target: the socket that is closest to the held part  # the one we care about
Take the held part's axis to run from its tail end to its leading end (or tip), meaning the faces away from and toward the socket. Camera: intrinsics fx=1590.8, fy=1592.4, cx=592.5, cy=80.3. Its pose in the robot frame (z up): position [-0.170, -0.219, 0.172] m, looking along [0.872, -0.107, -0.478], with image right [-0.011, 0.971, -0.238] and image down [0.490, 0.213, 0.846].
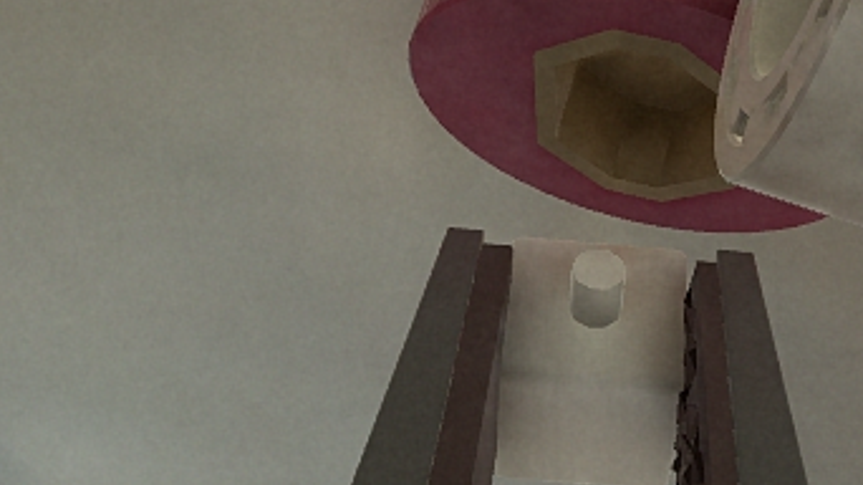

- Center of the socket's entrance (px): [639, 123]
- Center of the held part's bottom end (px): [595, 295]
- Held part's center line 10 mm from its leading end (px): [589, 374]
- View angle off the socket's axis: 62°
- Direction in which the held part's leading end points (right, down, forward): [0.06, -0.67, 0.74]
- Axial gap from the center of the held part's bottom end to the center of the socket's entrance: 0.0204 m
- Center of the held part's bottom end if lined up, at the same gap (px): [594, 295]
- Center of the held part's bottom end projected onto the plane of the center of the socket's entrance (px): [640, 122]

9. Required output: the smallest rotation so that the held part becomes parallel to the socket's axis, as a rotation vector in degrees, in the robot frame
[10, 18, 0]

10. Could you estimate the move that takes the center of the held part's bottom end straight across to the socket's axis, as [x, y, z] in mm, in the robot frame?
[0.1, -0.1, 0.0]

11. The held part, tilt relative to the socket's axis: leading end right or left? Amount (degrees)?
8° left

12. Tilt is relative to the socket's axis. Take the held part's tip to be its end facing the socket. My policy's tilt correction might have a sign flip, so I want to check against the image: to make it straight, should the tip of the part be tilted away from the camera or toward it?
The tip should be tilted toward the camera.

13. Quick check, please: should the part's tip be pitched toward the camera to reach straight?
Yes
